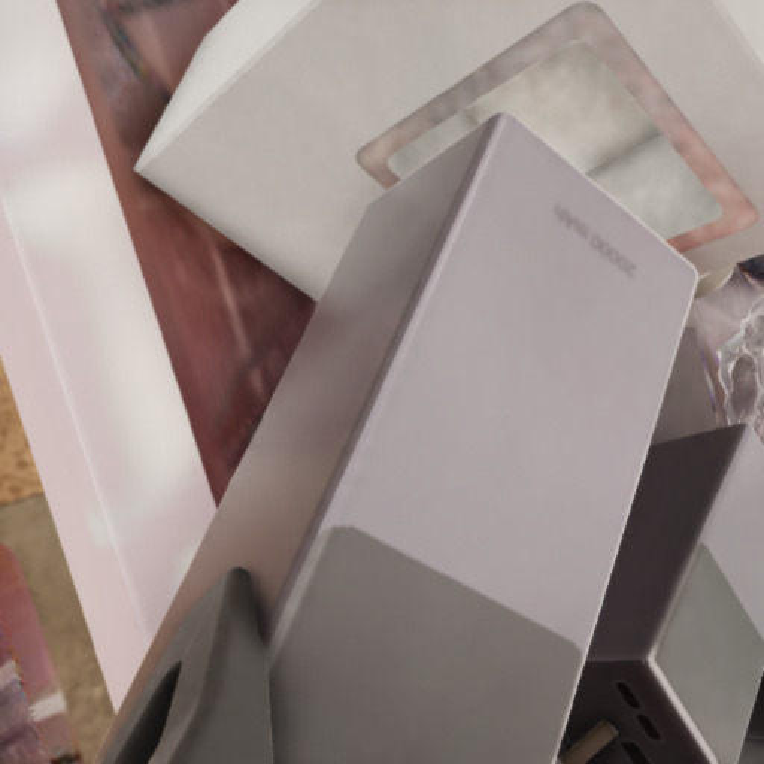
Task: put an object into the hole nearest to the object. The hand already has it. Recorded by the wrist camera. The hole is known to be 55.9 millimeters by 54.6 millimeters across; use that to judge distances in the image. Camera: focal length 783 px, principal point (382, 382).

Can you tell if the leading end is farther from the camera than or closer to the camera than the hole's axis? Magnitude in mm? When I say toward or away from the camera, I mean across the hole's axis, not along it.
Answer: closer, 9.4 mm
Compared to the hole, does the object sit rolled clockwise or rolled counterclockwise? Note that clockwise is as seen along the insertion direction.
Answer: counterclockwise
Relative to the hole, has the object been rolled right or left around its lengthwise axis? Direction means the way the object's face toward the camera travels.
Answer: left
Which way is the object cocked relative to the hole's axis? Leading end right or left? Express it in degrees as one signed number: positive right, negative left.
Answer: 10
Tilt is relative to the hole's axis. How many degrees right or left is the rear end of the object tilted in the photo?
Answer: 10° left.
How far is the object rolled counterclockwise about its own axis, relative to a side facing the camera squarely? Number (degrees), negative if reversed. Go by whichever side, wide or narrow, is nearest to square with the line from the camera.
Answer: -28
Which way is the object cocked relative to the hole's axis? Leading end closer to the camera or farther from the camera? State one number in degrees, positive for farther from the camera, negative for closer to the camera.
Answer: -8
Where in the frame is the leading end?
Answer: (523, 231)
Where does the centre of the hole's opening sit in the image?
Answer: (550, 187)
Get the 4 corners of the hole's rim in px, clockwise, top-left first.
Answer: (381, 161), (581, 33), (728, 215), (528, 293)
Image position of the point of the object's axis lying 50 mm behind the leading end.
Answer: (435, 452)
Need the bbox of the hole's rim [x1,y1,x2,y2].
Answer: [381, 33, 728, 293]
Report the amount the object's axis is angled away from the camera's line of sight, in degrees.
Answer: 56 degrees
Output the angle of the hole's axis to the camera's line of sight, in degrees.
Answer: 45 degrees
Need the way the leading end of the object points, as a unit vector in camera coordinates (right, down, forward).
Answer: [0.38, -0.86, 0.34]
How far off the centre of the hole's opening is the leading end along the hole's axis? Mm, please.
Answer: 22.4 mm
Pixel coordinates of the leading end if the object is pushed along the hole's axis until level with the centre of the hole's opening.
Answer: (538, 153)
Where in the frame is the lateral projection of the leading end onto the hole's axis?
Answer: (537, 264)
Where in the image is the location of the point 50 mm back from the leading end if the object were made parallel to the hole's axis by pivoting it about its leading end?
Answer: (483, 450)
